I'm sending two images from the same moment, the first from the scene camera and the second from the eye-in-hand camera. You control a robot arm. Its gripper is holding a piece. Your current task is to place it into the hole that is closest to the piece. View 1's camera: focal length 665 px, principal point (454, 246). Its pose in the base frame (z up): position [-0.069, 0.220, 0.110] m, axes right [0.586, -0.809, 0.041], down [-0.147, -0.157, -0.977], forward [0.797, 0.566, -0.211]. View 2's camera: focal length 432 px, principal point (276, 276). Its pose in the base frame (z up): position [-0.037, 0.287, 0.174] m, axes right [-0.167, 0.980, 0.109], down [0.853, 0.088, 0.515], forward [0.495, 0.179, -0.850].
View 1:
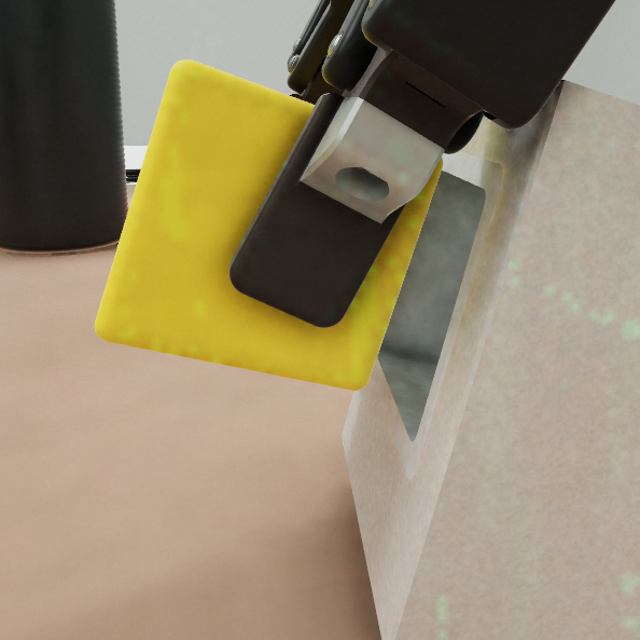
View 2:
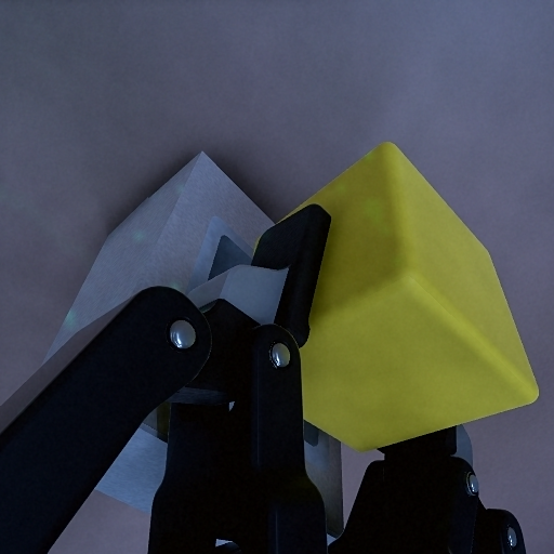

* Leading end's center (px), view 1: (378, 250)
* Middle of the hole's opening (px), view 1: (420, 285)
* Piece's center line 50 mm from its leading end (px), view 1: (146, 183)
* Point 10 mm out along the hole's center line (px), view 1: (378, 276)
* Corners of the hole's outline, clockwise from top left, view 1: (426, 163), (488, 190), (413, 447), (374, 350)
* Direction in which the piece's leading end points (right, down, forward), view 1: [0.88, 0.27, 0.39]
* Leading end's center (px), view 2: (303, 341)
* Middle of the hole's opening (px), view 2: (267, 334)
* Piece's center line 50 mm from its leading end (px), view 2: (460, 259)
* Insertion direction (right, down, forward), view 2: [-0.75, 0.46, 0.47]
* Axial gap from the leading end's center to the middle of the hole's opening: 10.6 mm
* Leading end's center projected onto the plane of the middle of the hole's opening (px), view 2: (276, 354)
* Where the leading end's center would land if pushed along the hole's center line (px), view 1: (422, 260)

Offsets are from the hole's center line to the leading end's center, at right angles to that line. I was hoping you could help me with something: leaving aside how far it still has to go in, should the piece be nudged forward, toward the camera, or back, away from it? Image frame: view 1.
forward

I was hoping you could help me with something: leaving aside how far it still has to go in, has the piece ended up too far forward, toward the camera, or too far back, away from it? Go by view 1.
back

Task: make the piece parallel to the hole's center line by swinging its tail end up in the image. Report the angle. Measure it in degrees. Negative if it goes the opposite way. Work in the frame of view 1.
-3.0

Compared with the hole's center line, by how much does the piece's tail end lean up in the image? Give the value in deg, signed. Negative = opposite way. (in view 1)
+3.0

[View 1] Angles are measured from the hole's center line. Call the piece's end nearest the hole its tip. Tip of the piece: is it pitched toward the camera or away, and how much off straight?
Away, 5.2°

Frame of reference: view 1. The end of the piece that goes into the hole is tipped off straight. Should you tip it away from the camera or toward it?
toward

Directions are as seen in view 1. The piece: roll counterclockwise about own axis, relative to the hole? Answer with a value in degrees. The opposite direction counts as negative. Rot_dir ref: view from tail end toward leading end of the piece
+1.5

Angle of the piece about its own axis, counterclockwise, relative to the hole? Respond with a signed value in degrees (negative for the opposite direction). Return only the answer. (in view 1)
+1.5

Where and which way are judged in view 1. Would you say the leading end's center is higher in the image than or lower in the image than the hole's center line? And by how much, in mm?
Higher, 5.7 mm

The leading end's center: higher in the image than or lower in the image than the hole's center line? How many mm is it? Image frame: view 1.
Higher, 5.7 mm
